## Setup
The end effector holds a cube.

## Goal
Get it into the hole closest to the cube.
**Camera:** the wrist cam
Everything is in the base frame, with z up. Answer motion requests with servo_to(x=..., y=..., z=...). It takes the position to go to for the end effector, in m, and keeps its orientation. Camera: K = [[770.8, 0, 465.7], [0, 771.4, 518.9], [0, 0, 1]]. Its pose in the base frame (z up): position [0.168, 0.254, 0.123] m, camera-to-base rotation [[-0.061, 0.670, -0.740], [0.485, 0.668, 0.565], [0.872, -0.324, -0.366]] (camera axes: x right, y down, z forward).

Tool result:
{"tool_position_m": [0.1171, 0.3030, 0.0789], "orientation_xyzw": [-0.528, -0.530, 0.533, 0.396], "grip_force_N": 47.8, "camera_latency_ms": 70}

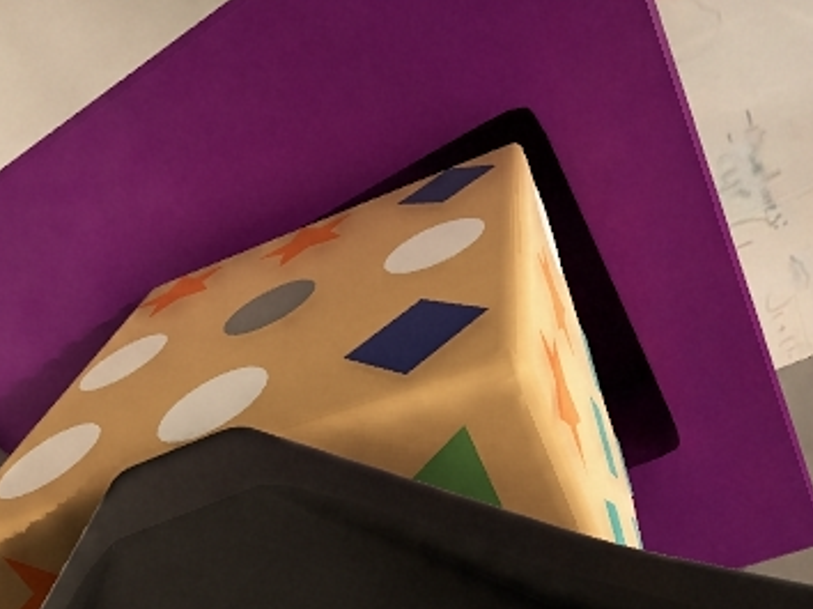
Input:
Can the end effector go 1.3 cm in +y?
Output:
servo_to(x=0.1171, y=0.3160, z=0.0789)
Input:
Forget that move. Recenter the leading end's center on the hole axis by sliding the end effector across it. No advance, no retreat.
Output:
servo_to(x=0.1171, y=0.3056, z=0.0834)
